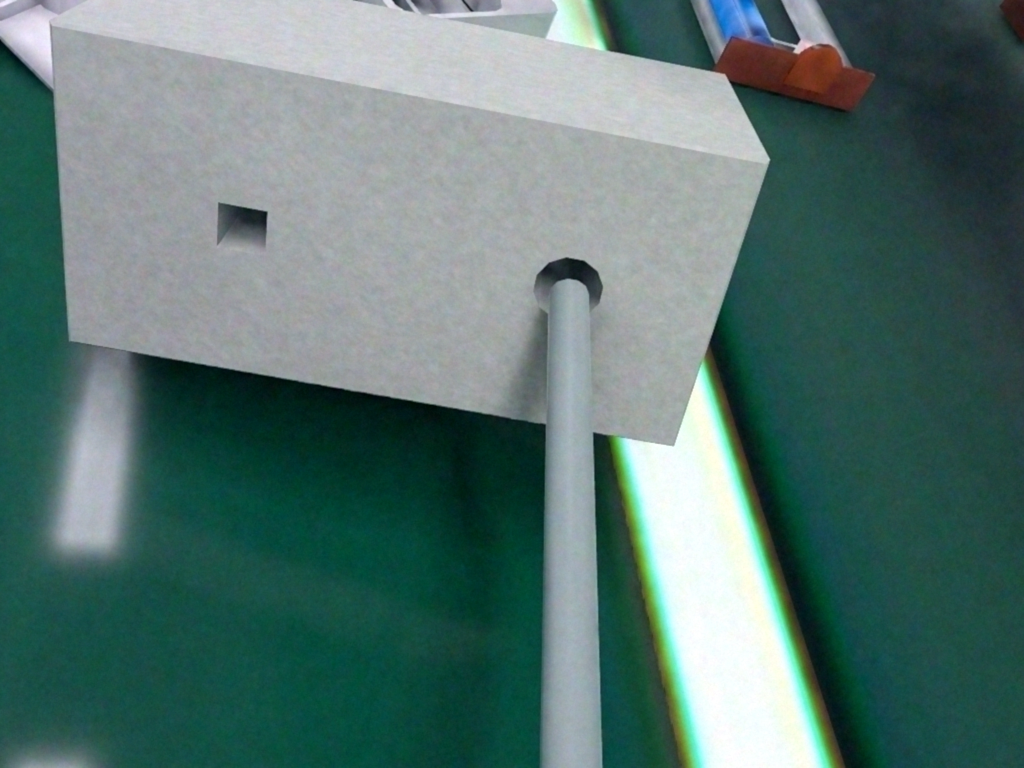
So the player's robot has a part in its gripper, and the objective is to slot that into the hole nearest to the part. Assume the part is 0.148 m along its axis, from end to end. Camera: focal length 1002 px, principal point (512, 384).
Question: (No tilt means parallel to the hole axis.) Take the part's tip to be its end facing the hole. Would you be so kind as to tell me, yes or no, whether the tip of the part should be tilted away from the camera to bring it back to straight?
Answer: Yes
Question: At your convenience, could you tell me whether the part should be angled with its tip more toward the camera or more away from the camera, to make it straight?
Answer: Away
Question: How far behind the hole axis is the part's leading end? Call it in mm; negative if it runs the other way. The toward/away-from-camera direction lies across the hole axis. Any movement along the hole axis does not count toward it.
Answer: 0
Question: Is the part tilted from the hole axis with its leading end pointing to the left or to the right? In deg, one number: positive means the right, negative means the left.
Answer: 1
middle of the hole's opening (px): (568, 289)
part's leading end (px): (568, 295)
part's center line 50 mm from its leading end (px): (569, 520)
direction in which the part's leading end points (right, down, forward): [0.04, -0.69, 0.73]
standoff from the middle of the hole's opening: 2 mm
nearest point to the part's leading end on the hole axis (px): (568, 294)
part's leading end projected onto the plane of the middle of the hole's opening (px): (568, 289)
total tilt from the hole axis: 11°
